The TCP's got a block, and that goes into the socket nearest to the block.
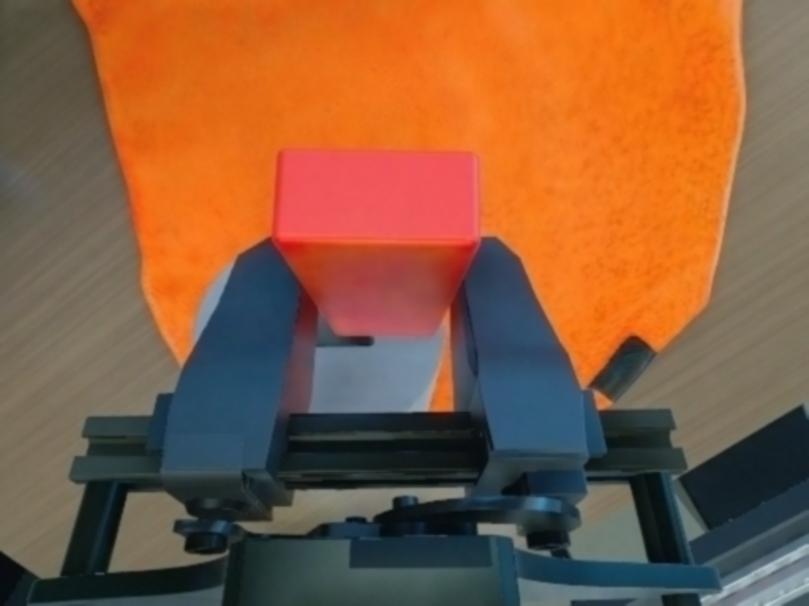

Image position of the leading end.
(386, 312)

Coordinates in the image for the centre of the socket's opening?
(321, 321)

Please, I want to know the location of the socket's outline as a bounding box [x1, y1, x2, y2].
[267, 298, 374, 347]

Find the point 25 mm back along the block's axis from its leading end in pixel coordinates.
(384, 293)

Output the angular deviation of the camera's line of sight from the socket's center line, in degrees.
33

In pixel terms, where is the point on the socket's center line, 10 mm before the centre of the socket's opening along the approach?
(320, 304)

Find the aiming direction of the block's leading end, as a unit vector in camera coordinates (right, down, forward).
[-0.02, 0.21, 0.98]

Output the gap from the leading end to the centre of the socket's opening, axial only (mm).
18

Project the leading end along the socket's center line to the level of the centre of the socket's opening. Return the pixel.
(383, 344)

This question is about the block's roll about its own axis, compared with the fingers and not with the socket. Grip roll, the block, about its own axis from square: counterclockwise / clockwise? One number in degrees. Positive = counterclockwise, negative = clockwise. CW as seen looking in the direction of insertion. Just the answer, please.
-1

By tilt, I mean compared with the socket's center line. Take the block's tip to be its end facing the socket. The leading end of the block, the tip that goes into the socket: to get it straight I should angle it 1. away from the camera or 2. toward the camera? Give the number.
2

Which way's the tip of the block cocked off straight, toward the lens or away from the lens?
Away

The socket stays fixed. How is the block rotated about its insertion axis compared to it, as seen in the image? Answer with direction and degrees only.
clockwise 3 degrees

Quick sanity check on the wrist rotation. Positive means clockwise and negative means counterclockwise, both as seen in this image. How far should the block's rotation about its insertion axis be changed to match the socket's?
-3°

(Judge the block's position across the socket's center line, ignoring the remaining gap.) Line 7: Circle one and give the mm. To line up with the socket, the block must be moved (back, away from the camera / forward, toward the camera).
Back, away from the camera, 9 mm

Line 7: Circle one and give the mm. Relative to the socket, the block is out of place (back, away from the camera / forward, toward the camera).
Forward, toward the camera, 9 mm

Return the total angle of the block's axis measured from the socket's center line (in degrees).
22
